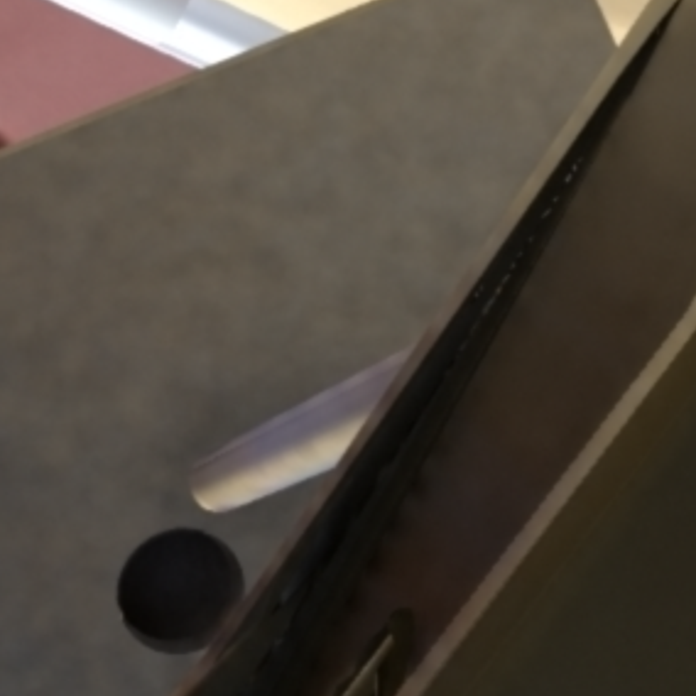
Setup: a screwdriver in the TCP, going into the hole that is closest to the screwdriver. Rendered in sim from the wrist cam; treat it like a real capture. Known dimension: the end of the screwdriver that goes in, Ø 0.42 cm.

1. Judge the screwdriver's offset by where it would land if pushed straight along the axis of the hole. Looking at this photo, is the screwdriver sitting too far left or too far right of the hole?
It's sitting too far right.
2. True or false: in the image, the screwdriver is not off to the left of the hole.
True
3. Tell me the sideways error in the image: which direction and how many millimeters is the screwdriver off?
Right, 1.7 mm
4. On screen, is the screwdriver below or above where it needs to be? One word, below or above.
above
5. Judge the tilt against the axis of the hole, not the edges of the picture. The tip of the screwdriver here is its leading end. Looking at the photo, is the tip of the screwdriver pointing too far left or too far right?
It's pointing too far left.
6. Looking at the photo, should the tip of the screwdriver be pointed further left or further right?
It should be pointed further right.
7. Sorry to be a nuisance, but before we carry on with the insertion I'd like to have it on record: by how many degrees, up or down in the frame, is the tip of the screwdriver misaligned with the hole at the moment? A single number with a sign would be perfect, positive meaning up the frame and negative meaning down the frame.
-7°
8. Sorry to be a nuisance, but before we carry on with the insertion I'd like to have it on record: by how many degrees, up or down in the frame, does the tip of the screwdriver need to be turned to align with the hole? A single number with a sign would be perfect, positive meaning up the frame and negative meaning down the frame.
+7°
